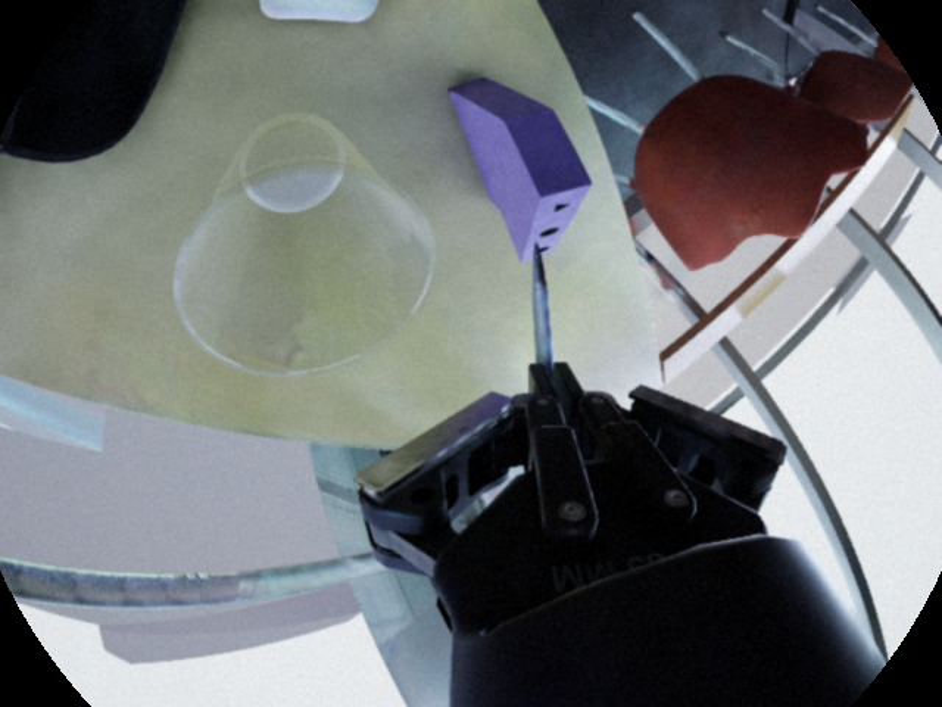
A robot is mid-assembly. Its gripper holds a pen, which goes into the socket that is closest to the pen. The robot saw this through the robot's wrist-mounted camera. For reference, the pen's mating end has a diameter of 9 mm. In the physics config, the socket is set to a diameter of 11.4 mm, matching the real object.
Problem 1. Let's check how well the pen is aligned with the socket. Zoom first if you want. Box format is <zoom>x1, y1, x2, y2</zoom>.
<zoom>460, 180, 610, 330</zoom>
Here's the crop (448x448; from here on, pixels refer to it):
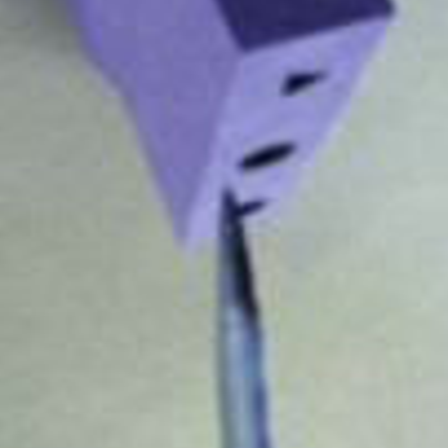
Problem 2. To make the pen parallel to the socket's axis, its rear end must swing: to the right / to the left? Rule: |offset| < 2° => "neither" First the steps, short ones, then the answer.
Leading end at [226, 184]
30 mm back along its center line: [239, 334]
If it were straight, that would be at [285, 336]
The difference has a component of 40.9 px to the left
At about 5.67 px/mm, that's 40.9 / 5.67 = 7.2 mm
Its rear end leans asin(7.2 / 30) = 14° that way, so its leading end points to the right
=> right
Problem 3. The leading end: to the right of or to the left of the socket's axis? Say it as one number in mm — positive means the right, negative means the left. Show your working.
Leading end at [226, 184], socket at [267, 156]
Gap along the axis ≈ 2.8 mm
Pushed straight in, it lands at [220, 170]
Its miss has a component of 48.4 px to the left
Scale that way ≈ 5.41 px/mm
Offset = 48.4 / 5.41 = 8.9 mm
=> -8.9
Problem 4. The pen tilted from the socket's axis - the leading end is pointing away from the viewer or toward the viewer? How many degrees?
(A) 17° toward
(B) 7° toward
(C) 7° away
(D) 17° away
D
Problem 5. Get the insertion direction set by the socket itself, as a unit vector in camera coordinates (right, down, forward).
[-0.33, -0.94, 0.02]
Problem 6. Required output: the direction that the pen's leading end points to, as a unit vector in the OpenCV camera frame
[-0.01, -0.98, 0.21]
